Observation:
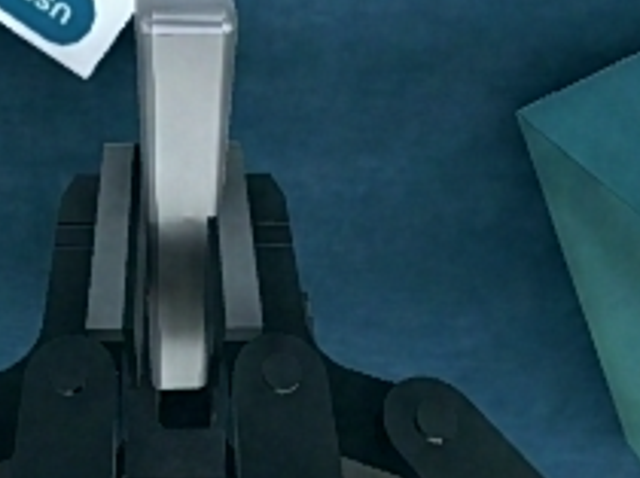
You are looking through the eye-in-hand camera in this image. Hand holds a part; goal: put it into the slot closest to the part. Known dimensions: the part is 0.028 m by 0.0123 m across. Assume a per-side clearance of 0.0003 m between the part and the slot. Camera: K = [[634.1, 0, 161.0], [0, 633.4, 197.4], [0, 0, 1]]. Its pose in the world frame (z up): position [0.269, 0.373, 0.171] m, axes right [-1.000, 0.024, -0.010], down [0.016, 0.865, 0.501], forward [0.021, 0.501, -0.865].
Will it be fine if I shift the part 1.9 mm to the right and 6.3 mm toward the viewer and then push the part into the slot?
No. Turn the part 2.4° clockwise, as seen from its back end. Then make that move, and guide it straight in.

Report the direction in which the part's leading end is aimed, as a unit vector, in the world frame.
[0.01, 0.96, -0.29]

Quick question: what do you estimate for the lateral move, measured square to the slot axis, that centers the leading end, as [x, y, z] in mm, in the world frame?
[-1.8, 1.9, 6.0]

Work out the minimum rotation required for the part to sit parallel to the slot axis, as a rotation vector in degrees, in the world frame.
[-1, 0, 1]

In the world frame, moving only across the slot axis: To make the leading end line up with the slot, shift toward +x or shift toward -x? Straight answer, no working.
-x

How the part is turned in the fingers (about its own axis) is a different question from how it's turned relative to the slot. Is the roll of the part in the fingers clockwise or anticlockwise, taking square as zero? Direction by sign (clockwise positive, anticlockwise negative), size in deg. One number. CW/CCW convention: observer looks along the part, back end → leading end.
-2.3

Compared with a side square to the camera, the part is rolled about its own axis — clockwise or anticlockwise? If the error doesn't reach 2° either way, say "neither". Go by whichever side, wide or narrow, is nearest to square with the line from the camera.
Anticlockwise
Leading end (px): [176, 337]
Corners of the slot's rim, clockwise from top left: [157, 315], [209, 315], [215, 427], [156, 428]
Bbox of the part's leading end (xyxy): [149, 288, 206, 392]
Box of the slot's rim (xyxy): [156, 315, 215, 428]
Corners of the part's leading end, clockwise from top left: [149, 290], [197, 288], [206, 390], [152, 392]
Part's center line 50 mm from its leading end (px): [178, 192]
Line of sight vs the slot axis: 27.1°
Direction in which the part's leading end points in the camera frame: [0.01, 0.68, 0.73]
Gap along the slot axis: 3.3 mm
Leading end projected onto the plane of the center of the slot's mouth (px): [176, 344]
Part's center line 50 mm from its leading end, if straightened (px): [174, 196]
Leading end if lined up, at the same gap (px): [184, 361]
